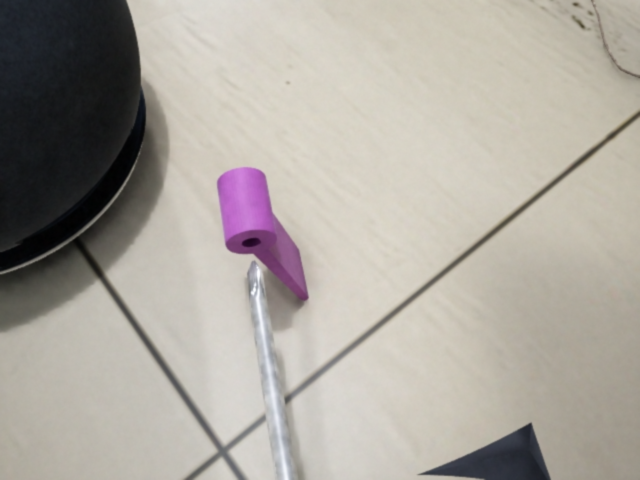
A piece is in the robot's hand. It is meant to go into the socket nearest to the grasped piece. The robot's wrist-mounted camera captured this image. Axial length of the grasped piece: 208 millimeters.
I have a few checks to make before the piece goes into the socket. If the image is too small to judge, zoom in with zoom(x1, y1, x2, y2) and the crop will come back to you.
zoom(180, 220, 310, 350)
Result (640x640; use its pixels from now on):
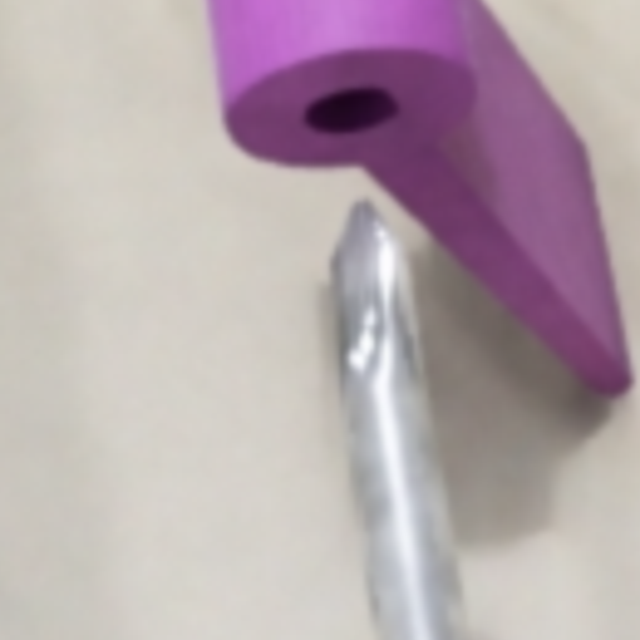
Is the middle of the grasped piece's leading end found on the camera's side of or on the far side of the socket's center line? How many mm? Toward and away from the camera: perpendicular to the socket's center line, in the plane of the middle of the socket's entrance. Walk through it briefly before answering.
Leading end at (362, 204), socket at (352, 110)
Gap along the axis ≈ 7.0 mm
Pushed straight in, it lands at (346, 111)
Its miss has a component of 0.1 px towards the camera
Scale that way ≈ 6.93 px/mm
Offset = 0.1 / 6.93 = 0.0 mm
So: 0.0 mm
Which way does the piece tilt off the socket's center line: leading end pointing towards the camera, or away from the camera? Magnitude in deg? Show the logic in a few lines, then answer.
If it were straight, the piece would be seen about 64° from end-on
It's seen about 52° from end-on
Its rear end leans 64 - 52 = 12° towards the camera, so its leading end points away from the camera
So: Away, 12°
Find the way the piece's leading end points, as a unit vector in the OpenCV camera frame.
[-0.19, -0.76, 0.62]
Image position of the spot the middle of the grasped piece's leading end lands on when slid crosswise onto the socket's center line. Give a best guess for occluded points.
(367, 203)
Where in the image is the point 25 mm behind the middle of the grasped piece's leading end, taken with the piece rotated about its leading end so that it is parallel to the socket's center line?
(420, 565)
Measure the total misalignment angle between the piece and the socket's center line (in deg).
12°
